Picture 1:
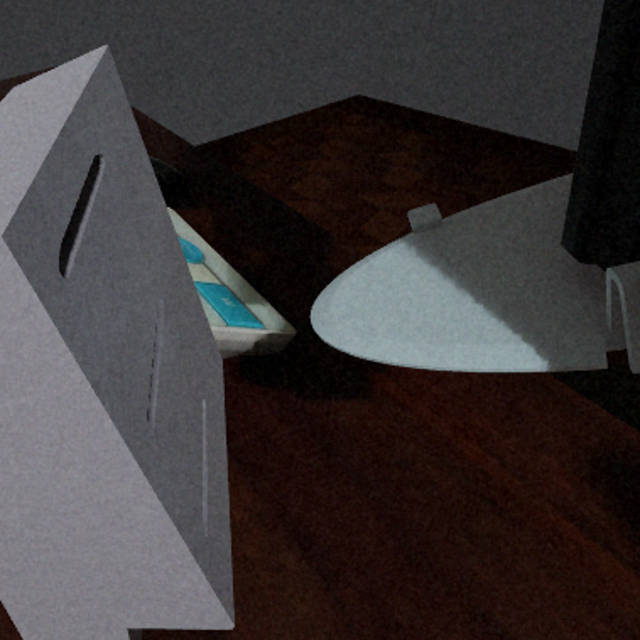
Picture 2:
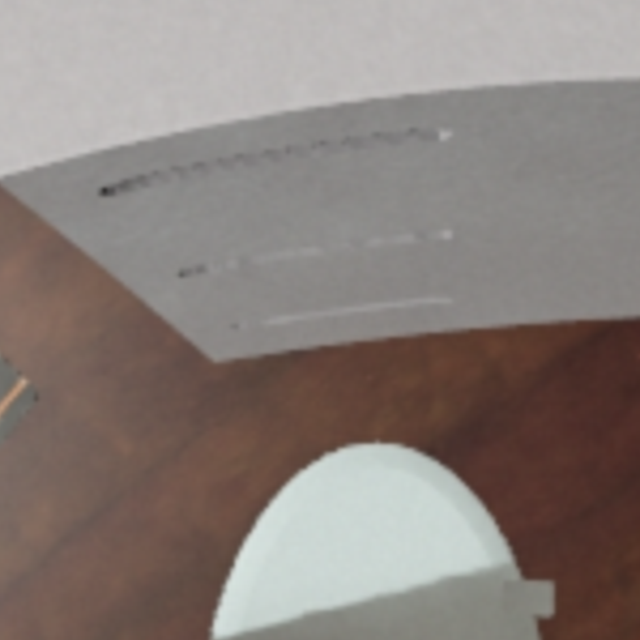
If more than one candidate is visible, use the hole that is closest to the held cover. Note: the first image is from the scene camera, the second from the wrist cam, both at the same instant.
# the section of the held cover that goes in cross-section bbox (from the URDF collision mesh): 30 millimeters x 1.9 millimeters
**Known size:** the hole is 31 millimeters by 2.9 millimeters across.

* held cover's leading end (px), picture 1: [310, 318]
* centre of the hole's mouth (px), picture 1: [156, 356]
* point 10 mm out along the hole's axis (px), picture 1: [220, 344]
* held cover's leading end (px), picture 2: [378, 443]
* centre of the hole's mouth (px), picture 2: [313, 250]
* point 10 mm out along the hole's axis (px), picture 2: [325, 333]
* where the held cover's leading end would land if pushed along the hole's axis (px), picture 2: [351, 251]
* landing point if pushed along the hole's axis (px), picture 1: [162, 349]
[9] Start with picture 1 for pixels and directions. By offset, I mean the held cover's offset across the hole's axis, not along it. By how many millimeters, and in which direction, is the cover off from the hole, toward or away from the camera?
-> 4.4 mm away from the camera
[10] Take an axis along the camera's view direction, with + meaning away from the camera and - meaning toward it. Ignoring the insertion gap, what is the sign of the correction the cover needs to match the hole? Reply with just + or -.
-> -
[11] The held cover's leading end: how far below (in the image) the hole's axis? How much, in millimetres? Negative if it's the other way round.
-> -1.0
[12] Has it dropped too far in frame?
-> No
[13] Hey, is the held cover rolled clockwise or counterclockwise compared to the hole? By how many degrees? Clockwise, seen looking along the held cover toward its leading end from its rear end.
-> clockwise, 6 degrees
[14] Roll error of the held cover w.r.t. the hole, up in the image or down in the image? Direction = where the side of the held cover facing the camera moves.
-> up
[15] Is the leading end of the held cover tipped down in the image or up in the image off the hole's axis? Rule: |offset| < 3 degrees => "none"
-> none
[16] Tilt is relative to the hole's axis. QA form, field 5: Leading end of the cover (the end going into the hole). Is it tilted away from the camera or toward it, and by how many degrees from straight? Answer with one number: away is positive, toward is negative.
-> 10°
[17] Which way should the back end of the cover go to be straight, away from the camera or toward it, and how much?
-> Away from the camera, 10 degrees.
